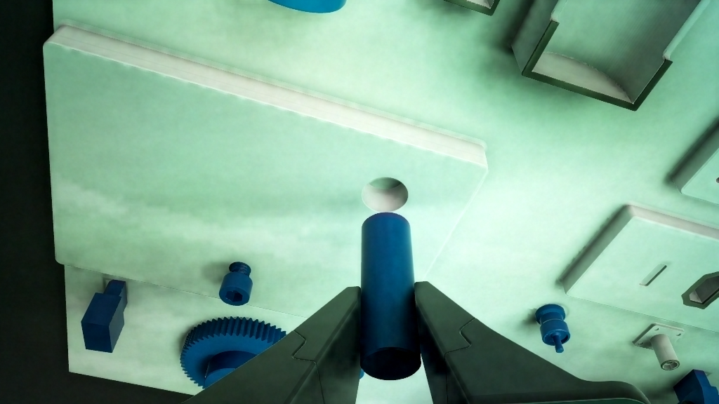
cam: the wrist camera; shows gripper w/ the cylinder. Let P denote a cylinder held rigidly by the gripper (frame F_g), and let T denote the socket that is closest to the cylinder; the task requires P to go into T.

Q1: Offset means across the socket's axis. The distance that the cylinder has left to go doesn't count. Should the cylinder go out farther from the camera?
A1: Yes
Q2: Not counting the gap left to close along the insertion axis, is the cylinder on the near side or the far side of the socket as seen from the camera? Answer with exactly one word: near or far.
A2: near
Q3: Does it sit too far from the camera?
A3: No.
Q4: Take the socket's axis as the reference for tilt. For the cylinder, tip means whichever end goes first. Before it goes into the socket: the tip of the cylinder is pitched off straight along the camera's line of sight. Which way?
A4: Toward the lens
